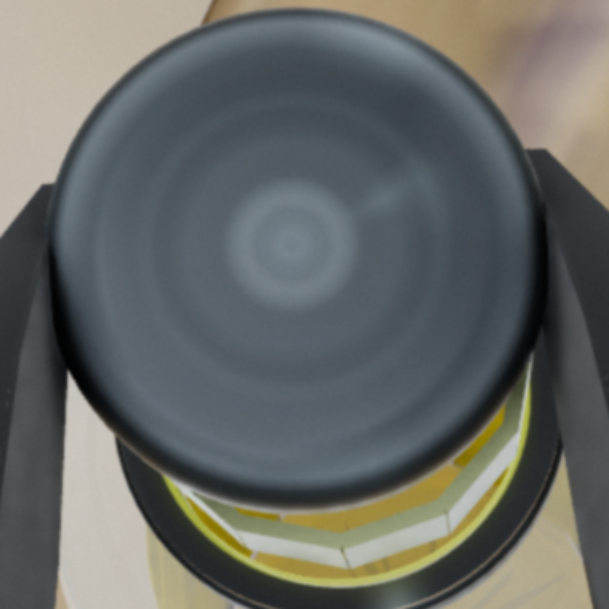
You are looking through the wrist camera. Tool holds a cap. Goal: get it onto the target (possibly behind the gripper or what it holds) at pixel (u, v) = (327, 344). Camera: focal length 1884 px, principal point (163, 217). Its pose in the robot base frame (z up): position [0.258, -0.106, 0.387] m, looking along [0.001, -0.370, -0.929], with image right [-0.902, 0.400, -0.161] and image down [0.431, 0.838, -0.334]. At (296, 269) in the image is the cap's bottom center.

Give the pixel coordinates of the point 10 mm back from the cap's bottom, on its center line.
(293, 251)
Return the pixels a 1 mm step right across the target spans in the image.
11.7
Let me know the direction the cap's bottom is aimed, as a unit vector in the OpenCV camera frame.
[0.09, 0.17, 0.98]
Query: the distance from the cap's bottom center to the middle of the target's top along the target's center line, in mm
5.3
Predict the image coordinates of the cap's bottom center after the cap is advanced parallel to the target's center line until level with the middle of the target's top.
(301, 288)
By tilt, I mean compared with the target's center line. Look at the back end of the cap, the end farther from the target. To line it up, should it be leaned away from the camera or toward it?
Away
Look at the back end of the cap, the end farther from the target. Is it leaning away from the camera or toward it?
Toward it
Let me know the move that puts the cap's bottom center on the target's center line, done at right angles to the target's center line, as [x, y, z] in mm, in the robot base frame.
[0.2, 5.5, 0.0]
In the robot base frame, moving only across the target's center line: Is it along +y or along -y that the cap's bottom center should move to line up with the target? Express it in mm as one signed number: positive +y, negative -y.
5.5
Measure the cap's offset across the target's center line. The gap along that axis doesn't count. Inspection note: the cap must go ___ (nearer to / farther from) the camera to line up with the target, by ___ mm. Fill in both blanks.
Nearer to, 5.5 mm
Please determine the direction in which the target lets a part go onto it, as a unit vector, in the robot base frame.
[0.00, 0.00, -1.00]
